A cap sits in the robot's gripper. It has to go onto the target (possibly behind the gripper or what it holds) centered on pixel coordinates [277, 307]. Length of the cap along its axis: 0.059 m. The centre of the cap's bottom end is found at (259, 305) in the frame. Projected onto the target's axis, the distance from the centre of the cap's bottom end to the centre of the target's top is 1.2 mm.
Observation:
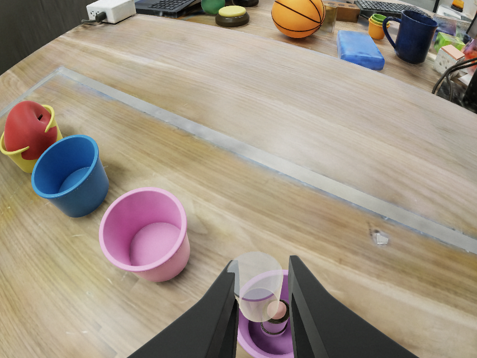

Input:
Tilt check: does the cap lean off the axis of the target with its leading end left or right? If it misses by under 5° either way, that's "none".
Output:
none

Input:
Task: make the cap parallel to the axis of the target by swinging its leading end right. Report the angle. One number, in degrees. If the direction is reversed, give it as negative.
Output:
-1

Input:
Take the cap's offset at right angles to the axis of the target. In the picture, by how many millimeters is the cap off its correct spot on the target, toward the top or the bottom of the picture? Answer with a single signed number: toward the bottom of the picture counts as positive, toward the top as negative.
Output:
-1 mm

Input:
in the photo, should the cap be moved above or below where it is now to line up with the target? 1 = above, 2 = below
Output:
2

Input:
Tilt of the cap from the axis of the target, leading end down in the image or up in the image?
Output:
up

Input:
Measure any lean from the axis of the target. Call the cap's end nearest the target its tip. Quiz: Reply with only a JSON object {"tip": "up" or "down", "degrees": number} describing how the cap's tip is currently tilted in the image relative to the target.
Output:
{"tip": "up", "degrees": 2}

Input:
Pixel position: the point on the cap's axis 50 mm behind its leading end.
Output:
(257, 281)

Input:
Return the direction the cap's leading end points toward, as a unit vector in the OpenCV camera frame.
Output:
[-0.02, 0.63, 0.78]

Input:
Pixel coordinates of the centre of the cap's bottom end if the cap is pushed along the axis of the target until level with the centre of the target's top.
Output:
(259, 305)

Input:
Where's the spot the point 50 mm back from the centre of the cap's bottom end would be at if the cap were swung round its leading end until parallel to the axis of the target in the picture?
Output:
(258, 276)

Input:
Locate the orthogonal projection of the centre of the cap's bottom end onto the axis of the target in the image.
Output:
(277, 307)
